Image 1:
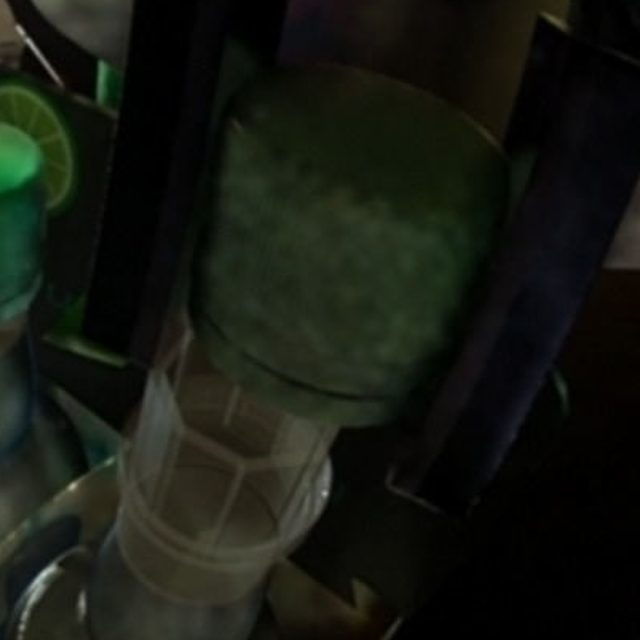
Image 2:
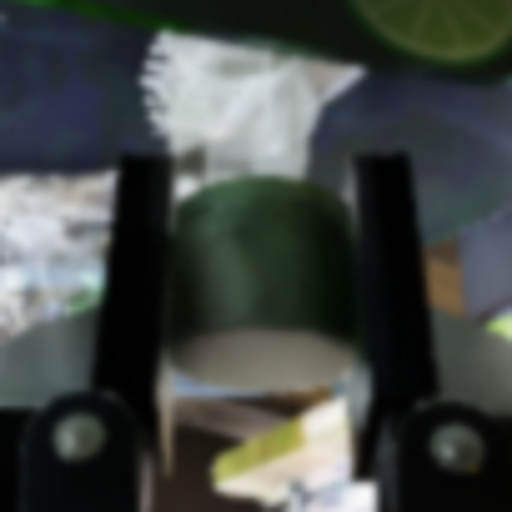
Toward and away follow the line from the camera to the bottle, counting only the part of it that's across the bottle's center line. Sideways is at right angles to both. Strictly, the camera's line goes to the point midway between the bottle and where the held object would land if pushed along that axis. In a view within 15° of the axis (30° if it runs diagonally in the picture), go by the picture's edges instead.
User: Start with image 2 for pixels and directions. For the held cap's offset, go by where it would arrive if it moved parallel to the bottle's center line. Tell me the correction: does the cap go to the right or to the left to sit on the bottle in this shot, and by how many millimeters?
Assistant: To the left, 4 millimeters
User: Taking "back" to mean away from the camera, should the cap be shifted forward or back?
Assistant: back
